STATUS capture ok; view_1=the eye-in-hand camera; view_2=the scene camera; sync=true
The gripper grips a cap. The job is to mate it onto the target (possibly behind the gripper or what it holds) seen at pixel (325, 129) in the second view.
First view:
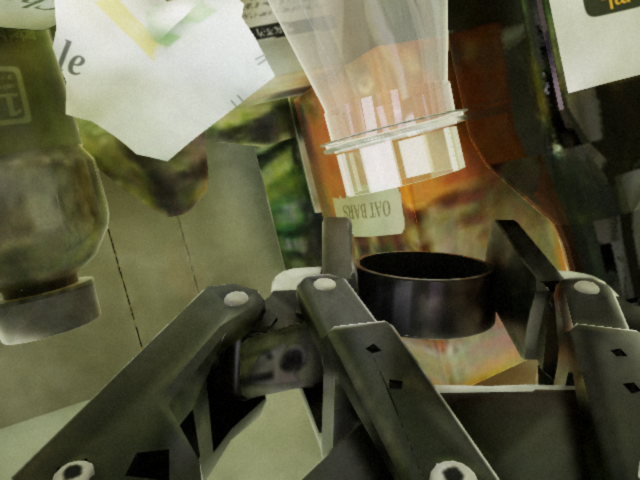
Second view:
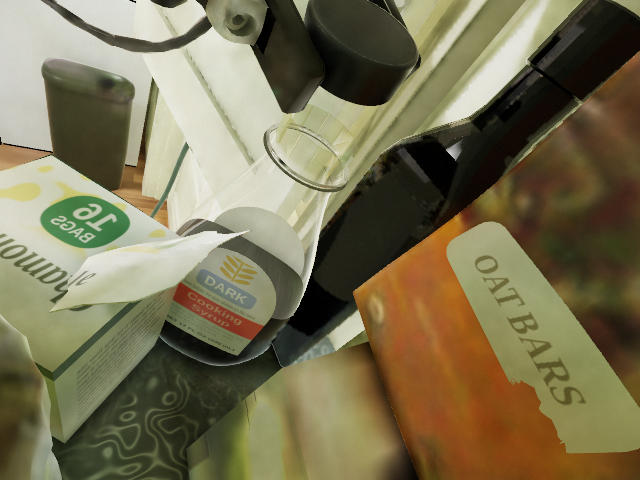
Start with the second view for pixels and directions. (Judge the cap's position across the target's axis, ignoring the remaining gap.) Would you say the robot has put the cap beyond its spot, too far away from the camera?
Yes
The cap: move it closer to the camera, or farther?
Closer
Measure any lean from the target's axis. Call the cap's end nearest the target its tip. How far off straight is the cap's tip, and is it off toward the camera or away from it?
13°, away from the camera
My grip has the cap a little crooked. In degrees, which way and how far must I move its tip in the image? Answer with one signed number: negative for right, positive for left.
5°
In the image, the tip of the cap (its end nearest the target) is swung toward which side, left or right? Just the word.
right
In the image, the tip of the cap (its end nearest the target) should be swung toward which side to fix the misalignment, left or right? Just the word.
left
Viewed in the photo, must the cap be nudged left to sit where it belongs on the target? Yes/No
No
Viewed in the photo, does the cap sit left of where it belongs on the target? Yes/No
Yes
